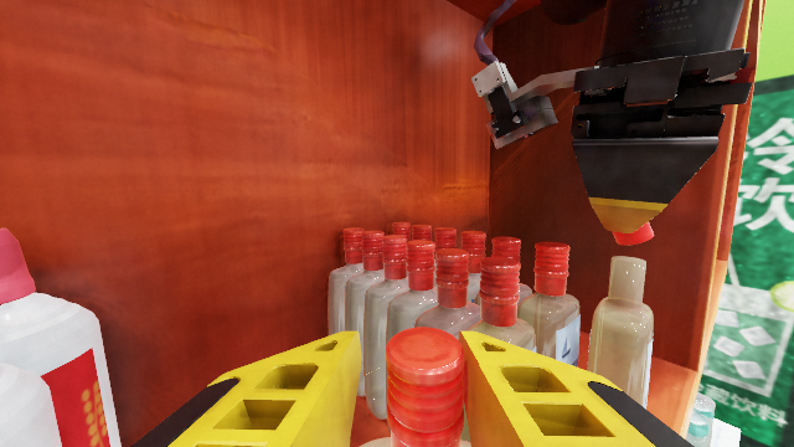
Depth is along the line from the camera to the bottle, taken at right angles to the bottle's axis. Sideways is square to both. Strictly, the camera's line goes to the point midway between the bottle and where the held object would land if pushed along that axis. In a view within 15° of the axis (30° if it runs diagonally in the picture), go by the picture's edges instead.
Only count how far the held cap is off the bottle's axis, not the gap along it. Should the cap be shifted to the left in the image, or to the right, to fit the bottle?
It should be shifted to the left.
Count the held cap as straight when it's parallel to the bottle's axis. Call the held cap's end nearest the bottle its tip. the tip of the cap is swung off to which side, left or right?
right
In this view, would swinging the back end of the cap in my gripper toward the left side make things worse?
Yes
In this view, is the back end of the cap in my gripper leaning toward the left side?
Yes
